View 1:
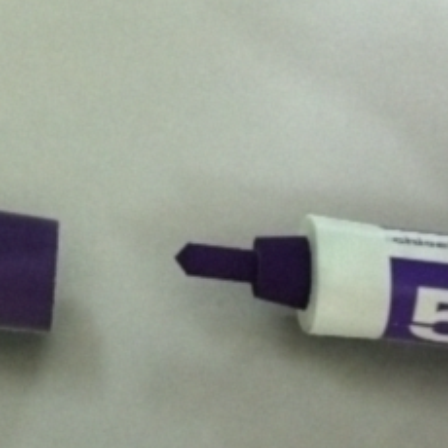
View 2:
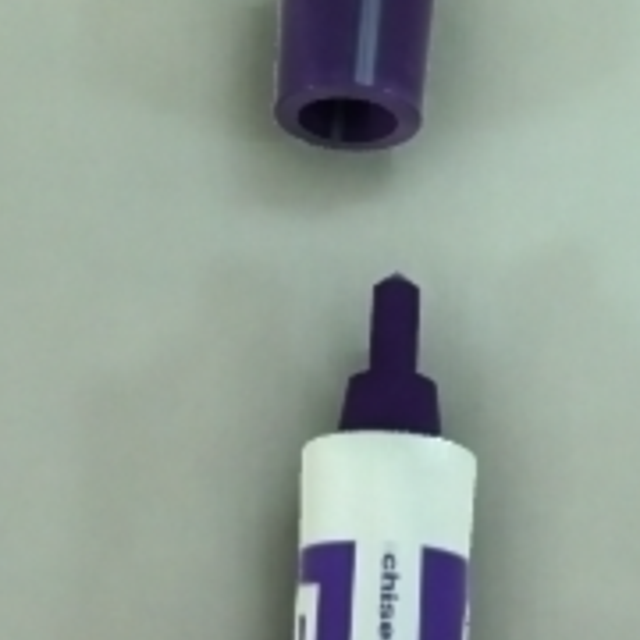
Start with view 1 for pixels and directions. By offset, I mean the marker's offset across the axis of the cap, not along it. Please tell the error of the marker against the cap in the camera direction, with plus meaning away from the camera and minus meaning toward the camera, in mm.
+4.3 mm

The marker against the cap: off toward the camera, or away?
away

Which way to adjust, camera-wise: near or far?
Near.

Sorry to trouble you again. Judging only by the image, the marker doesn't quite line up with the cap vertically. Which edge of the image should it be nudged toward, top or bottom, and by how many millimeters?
Bottom, 5.0 mm
